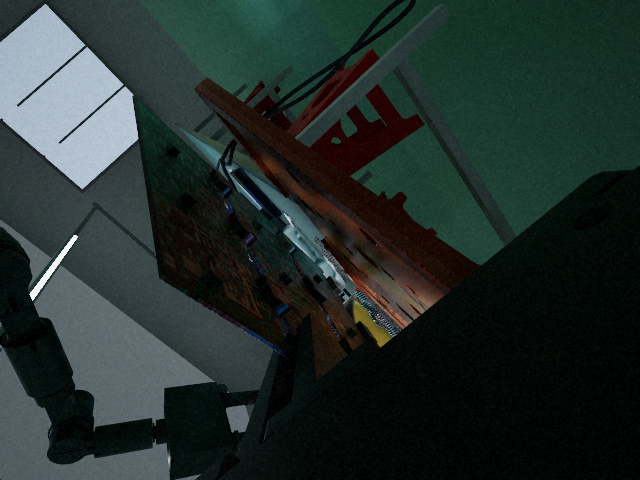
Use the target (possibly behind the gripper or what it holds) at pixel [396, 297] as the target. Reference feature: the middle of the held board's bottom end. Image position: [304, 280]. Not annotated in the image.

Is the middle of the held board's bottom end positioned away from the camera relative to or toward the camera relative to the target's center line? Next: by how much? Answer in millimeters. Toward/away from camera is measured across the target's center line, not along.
Unclear from this view: somewhere between 0.0 mm and 16.0 mm away. I'd look again from closer, or from another side.

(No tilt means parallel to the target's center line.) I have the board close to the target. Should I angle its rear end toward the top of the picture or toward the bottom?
Bottom

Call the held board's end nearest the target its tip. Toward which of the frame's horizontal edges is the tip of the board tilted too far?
Toward the bottom edge

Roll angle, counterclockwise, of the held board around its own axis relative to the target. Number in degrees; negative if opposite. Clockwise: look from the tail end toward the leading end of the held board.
8

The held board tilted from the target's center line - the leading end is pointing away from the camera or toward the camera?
Toward

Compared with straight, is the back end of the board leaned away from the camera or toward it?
Away from the camera
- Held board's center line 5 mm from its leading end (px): [297, 287]
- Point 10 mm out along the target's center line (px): [381, 312]
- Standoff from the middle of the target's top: 26.8 mm
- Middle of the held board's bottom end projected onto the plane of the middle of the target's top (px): [342, 244]
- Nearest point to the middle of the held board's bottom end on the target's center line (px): [356, 336]
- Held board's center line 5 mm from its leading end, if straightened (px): [297, 287]
